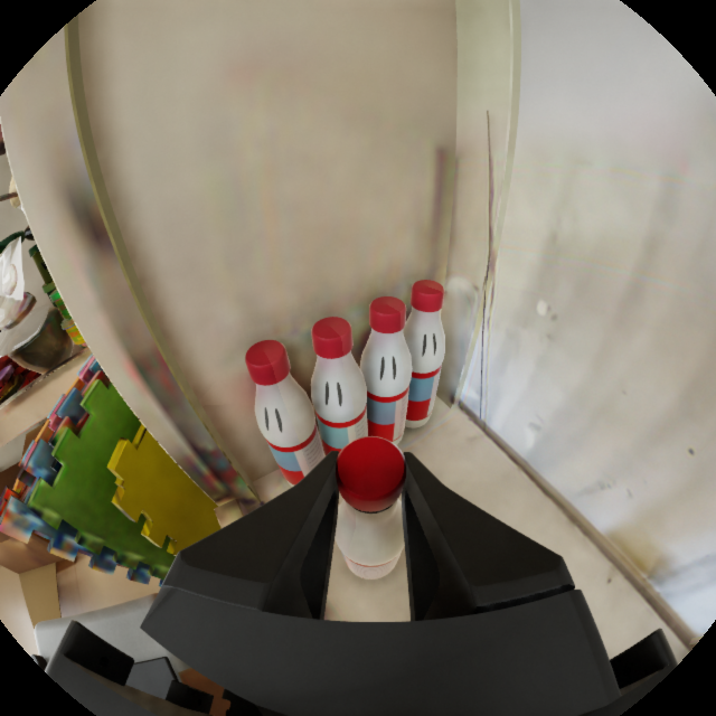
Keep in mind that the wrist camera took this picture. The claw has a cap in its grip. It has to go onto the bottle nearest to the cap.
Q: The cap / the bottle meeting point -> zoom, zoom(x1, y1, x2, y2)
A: zoom(290, 400, 410, 520)
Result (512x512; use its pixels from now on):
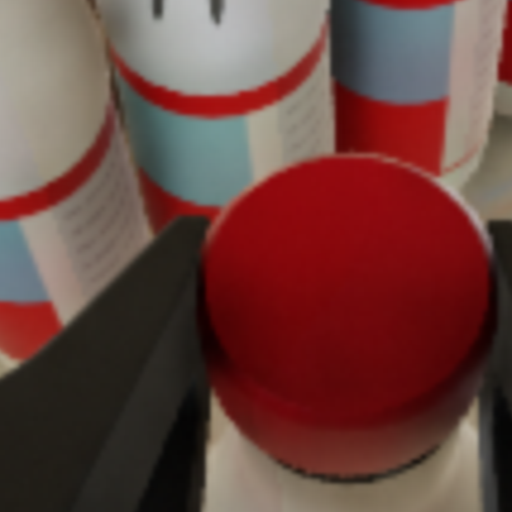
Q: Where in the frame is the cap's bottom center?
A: (346, 340)
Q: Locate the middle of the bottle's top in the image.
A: (349, 373)
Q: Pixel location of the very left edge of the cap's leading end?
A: (202, 339)
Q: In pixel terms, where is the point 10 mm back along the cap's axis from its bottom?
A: (347, 299)
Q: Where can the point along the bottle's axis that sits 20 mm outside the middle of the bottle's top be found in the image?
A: (349, 270)
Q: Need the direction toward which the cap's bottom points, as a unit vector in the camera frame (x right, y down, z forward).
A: [0.03, 0.68, 0.73]
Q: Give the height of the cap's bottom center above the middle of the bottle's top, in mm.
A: 2.7 mm
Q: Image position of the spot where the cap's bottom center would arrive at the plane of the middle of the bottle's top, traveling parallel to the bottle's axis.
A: (346, 353)
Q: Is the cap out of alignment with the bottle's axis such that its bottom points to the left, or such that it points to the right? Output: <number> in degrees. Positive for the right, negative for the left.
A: -1
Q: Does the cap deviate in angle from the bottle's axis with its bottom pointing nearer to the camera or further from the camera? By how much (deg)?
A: further, 5°
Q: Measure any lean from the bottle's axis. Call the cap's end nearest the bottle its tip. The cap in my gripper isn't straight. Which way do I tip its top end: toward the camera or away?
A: Away from the camera.
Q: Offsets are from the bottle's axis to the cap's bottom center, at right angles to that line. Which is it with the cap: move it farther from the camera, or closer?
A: Move it closer to the camera, 2.1 mm.
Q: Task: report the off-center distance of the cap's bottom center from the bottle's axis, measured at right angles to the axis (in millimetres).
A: 2.1 mm
